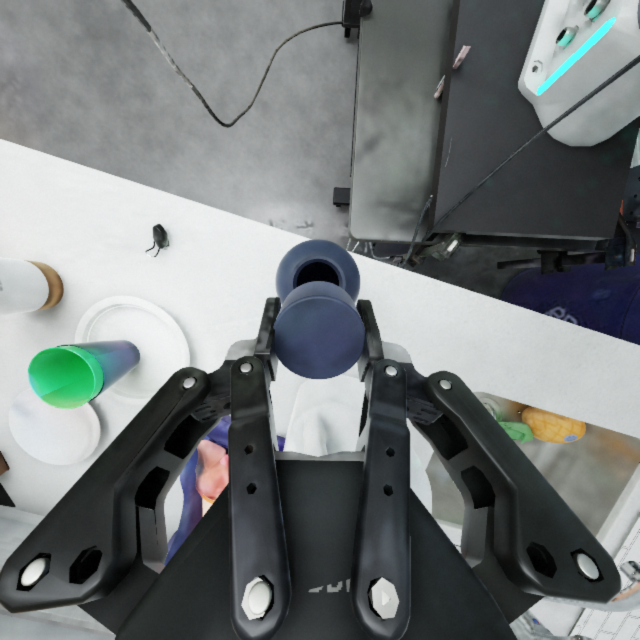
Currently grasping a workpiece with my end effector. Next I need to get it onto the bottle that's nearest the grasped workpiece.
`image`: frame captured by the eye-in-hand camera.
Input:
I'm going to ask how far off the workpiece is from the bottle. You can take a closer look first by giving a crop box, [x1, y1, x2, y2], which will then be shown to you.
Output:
[200, 210, 410, 420]
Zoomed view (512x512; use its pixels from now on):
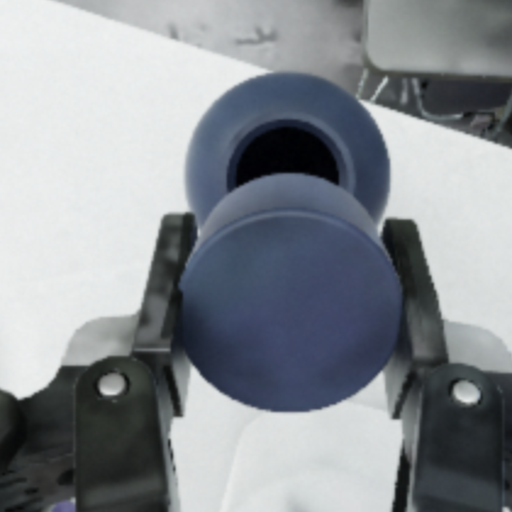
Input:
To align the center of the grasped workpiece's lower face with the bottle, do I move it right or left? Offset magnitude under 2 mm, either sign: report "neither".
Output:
neither
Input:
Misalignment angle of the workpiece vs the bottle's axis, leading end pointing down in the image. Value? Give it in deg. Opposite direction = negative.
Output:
-13
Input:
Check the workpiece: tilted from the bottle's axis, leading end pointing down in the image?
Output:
No
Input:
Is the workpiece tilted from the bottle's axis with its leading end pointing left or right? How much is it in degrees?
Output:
0°
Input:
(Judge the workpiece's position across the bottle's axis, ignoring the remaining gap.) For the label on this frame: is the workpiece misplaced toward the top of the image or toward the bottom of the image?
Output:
Bottom
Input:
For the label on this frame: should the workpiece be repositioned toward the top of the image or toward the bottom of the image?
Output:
Top
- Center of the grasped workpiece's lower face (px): [289, 263]
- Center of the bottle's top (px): [287, 181]
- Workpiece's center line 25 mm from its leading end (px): [289, 312]
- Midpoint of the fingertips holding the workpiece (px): [289, 240]
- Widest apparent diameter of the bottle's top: 139 px
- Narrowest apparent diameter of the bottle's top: 135 px
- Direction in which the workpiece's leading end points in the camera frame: [-0.01, -0.38, 0.92]
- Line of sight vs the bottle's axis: 1°
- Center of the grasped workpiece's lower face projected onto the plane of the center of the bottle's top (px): [289, 248]
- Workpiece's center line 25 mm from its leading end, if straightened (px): [289, 284]
